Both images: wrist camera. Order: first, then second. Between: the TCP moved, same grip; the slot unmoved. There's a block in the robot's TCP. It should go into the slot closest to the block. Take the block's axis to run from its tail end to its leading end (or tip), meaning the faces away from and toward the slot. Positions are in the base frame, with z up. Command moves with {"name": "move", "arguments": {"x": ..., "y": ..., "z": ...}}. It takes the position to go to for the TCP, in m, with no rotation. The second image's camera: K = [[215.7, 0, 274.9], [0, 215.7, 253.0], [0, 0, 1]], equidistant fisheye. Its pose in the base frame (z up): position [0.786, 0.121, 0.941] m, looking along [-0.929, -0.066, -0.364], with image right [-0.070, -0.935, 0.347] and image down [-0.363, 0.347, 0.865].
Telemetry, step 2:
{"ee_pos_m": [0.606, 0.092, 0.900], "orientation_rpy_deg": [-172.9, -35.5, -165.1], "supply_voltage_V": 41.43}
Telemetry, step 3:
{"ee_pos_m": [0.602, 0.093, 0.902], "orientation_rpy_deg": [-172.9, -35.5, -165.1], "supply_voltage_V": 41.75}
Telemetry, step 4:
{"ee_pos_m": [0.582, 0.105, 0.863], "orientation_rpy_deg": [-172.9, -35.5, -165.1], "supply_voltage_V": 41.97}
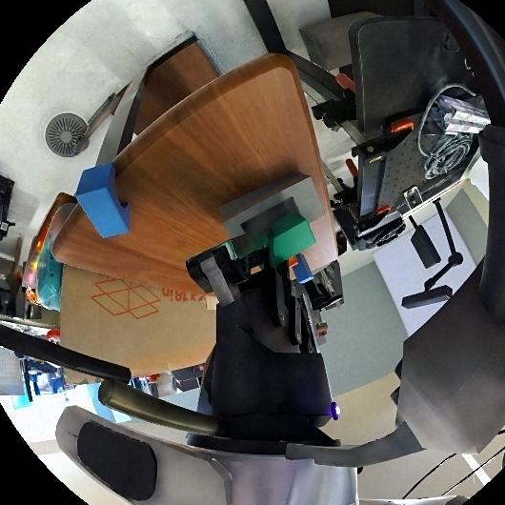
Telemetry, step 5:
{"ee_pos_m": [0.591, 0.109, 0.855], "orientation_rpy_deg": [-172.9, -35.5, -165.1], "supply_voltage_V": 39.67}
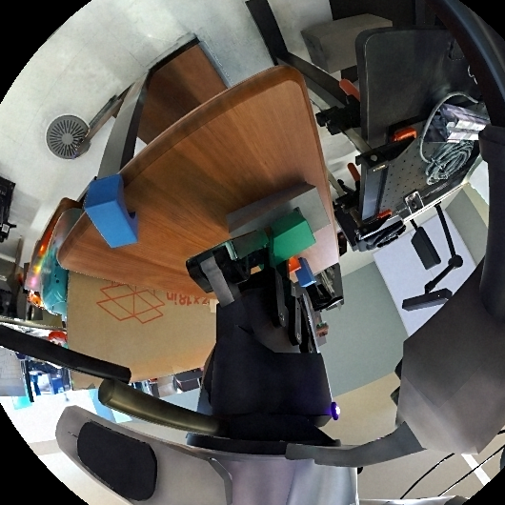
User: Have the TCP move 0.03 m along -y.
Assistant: {"name": "move", "arguments": {"x": 0.591, "y": 0.079, "z": 0.855}}
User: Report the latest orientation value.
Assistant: [-172.9, -35.5, -165.1]
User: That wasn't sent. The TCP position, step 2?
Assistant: [0.606, 0.092, 0.900]
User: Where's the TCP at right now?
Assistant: [0.591, 0.109, 0.855]
